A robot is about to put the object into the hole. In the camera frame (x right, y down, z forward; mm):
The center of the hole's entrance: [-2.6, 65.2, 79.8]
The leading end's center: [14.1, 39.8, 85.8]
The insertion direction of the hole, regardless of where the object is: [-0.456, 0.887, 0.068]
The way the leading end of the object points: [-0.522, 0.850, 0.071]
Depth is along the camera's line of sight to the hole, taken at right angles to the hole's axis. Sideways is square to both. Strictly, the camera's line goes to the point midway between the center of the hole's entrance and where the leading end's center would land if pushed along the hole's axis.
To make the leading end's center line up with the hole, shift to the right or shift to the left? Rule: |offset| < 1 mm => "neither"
neither
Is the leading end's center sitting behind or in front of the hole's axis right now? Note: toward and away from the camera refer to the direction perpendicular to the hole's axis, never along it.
Behind
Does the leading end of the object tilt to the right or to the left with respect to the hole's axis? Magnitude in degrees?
Left, 4°
